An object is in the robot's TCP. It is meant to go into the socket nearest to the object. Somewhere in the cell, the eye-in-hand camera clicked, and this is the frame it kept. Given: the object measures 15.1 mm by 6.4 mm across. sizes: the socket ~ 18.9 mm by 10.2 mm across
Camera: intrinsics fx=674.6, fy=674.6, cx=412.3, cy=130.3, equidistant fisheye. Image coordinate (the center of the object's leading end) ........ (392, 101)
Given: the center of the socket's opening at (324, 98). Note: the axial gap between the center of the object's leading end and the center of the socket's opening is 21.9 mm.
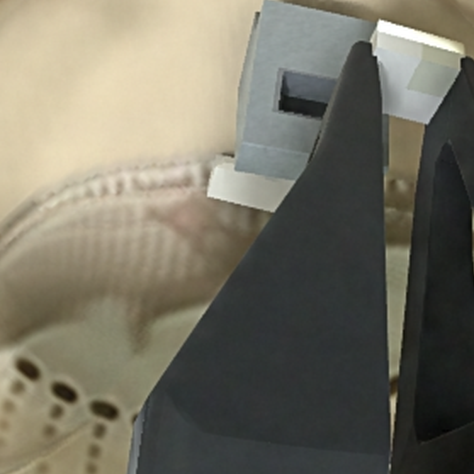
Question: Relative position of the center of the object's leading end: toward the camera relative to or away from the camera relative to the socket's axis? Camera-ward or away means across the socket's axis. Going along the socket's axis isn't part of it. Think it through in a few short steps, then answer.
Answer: Leading end at (392, 101), socket at (324, 98)
Gap along the axis ≈ 21.9 mm
Pushed straight in, it lands at (357, 158)
Its miss has a component of 37.9 px toward the camera
Scale that way ≈ 3.97 px/mm
Offset = 37.9 / 3.97 = 9.5 mm
=> toward
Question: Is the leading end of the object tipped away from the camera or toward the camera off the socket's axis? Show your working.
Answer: If it were straight, the object would be seen about 38° from end-on
It's seen about 43° from end-on
Its rear end leans 43 - 38 = 5° away from the camera, so its leading end points toward the camera
=> toward
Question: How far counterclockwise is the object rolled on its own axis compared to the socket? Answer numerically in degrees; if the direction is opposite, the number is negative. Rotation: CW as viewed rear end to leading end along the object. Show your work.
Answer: Across its leading end, its midline runs from (351, 91) to (432, 111)
Matched to the socket, that would run from (351, 93) to (432, 109)
So it's rolled about 4° clockwise
=> -4
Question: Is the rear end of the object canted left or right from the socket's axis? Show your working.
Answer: Leading end at (392, 101)
10 mm back along its center line: (411, 65)
If it were straight, that would be at (412, 69)
The difference has a component of 2.5 px left
At about 5.98 px/mm, that's 2.5 / 5.98 = 0.4 mm
Its rear end leans asin(0.4 / 10) = 2° that way, so its leading end points right
=> left
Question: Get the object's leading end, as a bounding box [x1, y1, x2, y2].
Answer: [350, 77, 432, 125]
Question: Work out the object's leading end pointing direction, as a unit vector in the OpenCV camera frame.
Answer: [-0.34, 0.57, 0.75]
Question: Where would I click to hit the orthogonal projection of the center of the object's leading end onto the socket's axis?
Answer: (353, 35)
